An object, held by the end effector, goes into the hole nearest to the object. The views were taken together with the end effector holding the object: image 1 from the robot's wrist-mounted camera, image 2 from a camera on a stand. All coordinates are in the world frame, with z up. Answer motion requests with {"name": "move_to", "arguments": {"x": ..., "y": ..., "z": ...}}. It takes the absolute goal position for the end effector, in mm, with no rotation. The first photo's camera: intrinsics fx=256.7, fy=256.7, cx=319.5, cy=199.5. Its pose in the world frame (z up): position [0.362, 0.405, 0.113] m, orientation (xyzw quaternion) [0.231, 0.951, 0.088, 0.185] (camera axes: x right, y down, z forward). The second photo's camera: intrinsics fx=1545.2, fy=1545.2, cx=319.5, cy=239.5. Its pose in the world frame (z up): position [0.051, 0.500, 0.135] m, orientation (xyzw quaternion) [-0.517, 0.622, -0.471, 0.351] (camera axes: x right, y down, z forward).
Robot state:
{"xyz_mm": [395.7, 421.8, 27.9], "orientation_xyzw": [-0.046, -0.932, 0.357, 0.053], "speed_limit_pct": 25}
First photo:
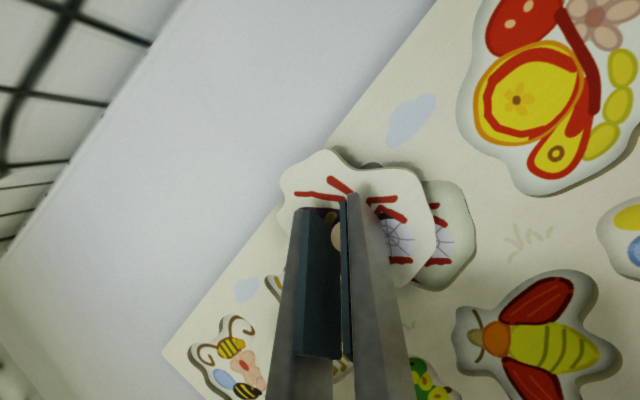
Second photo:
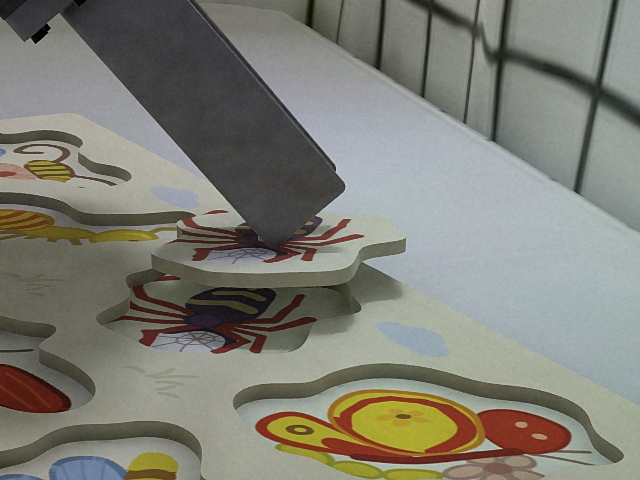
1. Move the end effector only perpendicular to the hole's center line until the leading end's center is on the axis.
{"name": "move_to", "arguments": {"x": 384.5, "y": 435.0, "z": 27.9}}
